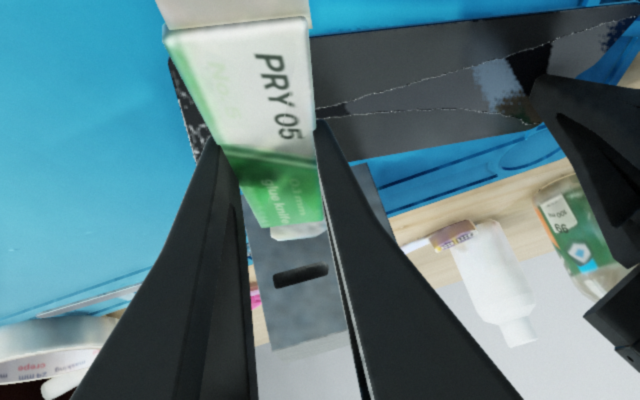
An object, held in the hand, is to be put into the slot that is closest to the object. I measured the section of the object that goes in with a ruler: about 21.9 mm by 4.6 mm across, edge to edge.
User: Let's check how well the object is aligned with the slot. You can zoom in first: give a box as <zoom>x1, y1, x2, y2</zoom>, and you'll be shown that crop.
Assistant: <zoom>200, 130, 410, 340</zoom>
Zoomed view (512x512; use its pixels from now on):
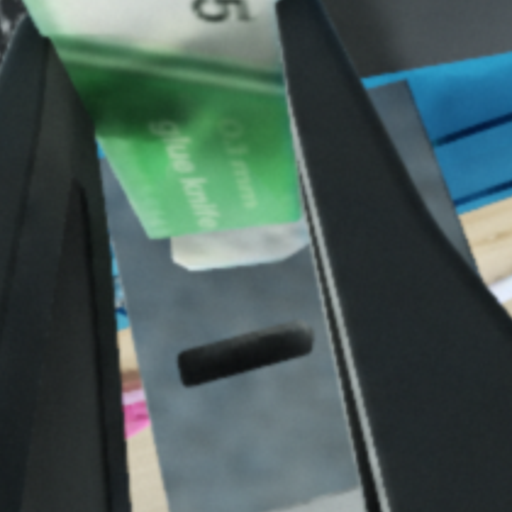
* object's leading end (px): (240, 265)
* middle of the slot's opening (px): (247, 352)
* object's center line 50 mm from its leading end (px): (199, 104)
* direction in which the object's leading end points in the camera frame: [0.04, 0.43, 0.90]
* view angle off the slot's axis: 16°
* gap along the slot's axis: 23.6 mm
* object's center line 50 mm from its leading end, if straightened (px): (202, 102)
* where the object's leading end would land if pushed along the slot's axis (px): (252, 313)
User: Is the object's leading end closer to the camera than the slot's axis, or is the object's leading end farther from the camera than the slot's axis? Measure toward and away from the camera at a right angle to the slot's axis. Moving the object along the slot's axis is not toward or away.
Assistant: farther
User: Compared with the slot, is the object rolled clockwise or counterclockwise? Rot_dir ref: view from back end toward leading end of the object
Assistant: clockwise
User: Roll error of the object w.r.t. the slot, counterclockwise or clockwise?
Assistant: clockwise
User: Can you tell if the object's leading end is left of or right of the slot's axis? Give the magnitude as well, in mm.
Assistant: right, 2.5 mm
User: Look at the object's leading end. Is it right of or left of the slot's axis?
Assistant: right
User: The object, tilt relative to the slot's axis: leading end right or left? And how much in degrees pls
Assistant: 0°
